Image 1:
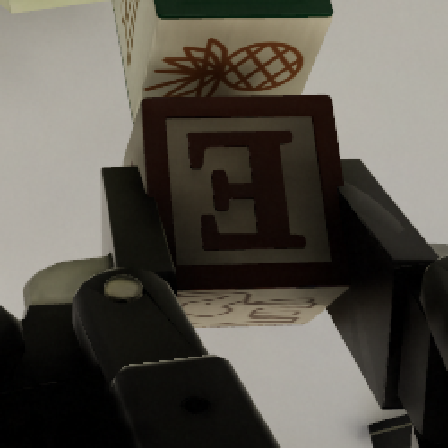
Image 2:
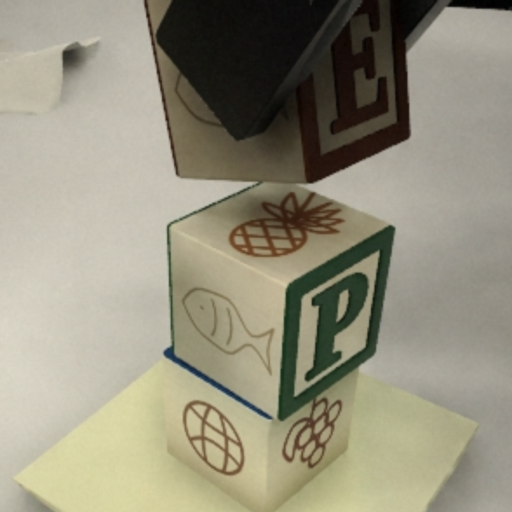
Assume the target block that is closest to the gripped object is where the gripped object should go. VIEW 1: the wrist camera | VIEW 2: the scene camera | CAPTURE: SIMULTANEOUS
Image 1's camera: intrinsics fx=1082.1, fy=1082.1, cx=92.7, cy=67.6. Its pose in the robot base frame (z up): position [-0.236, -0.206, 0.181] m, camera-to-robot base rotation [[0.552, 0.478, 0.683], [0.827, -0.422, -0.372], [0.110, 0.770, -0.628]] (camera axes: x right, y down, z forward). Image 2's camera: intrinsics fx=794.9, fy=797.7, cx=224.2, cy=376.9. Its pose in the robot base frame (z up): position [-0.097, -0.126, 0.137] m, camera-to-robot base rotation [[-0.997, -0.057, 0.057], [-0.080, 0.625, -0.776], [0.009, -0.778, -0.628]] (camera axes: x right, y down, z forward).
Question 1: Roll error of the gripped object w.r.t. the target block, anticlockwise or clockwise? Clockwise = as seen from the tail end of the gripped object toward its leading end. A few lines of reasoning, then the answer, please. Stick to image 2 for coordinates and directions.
Across its leading end, its midline runs from (231, 157) to (364, 160)
Matched to the target block, that would run from (234, 156) to (361, 161)
So it's rolled about 3° anticlockwise
=> Anticlockwise
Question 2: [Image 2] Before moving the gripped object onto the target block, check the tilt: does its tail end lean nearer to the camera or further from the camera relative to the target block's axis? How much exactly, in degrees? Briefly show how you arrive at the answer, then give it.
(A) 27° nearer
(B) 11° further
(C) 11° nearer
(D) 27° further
If it were straight, the gripped object would be seen about 67° from end-on
It's seen about 78° from end-on
Its tail end leans 78 - 67 = 11° further from the camera, so its leading end points nearer to the camera
=> B
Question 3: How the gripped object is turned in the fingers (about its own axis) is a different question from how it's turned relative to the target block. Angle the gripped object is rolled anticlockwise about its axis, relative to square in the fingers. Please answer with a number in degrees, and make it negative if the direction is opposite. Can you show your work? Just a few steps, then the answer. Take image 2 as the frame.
Across its leading end, its midline runs from (231, 157) to (364, 160)
Square in the fingers, that would run from (229, 158) to (366, 159)
So it's rolled about 2° clockwise
=> -2
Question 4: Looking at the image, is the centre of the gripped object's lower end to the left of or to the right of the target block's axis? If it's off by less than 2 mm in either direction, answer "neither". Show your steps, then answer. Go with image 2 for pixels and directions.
Leading end at (293, 159), target block at (281, 224)
Gap along the axis ≈ 10.9 mm
Pushed straight on, it lands at (289, 215)
Its miss has a component of 7.5 px to the right
Scale that way ≈ 5.51 px/mm
Offset = 7.5 / 5.51 = 1.4 mm
=> neither
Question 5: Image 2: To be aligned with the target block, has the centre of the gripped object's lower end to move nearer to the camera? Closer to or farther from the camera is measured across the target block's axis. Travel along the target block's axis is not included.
Yes
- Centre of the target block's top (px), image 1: (229, 73)
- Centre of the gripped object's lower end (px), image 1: (219, 129)
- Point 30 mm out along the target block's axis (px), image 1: (266, 225)
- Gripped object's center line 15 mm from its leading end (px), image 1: (228, 218)
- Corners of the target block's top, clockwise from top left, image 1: (157, 15), (337, 13), (291, 123), (131, 127)
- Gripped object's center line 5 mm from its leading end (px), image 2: (289, 129)
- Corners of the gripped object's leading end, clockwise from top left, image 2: (175, 179), (280, 138), (411, 138), (310, 185)
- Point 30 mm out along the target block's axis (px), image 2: (291, 51)
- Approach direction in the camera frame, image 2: [-0.01, 0.78, 0.63]
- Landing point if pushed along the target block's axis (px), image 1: (208, 78)
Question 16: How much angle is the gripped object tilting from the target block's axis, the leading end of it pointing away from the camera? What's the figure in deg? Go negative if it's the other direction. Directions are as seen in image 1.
-14
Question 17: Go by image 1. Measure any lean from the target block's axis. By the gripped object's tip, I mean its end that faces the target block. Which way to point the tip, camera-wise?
Away from the camera.
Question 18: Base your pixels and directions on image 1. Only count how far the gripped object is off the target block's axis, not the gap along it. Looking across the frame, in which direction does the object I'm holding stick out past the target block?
To the left.
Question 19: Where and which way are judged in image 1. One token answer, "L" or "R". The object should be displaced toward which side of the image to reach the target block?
R
